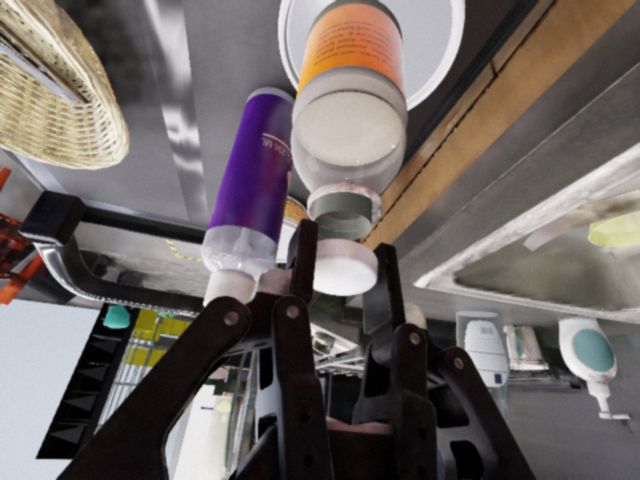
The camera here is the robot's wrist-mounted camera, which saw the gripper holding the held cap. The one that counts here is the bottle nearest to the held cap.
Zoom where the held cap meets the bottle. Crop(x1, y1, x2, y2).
crop(270, 140, 440, 310)
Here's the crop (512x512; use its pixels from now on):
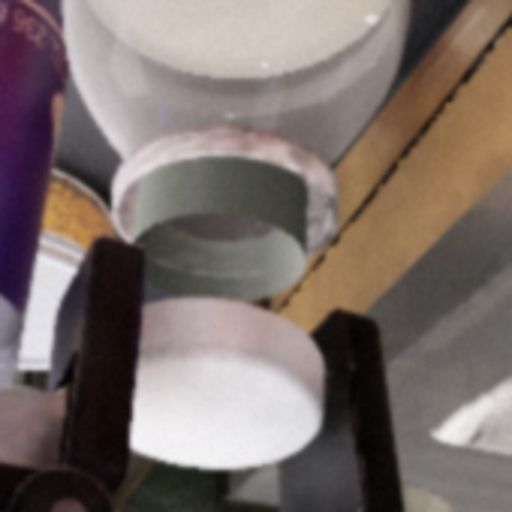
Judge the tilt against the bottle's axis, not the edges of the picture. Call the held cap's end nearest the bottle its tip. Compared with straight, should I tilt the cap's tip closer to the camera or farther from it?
Closer to the camera.
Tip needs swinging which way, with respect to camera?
Toward the camera.
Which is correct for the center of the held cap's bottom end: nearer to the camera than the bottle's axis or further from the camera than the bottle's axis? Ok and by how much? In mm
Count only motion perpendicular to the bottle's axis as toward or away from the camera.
Further, 9.8 mm
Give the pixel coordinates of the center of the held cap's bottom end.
(208, 364)
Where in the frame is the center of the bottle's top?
(225, 222)
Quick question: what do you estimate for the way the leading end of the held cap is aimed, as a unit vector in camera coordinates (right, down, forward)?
[0.12, -0.81, 0.58]
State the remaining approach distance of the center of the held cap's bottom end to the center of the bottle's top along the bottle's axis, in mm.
19.5 mm
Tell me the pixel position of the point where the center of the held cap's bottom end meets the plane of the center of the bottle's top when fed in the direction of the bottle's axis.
(215, 255)
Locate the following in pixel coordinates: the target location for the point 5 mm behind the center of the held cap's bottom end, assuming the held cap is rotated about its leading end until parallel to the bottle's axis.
(206, 395)
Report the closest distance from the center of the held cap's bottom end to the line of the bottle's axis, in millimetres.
9.9 mm
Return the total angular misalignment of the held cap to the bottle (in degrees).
8.0°
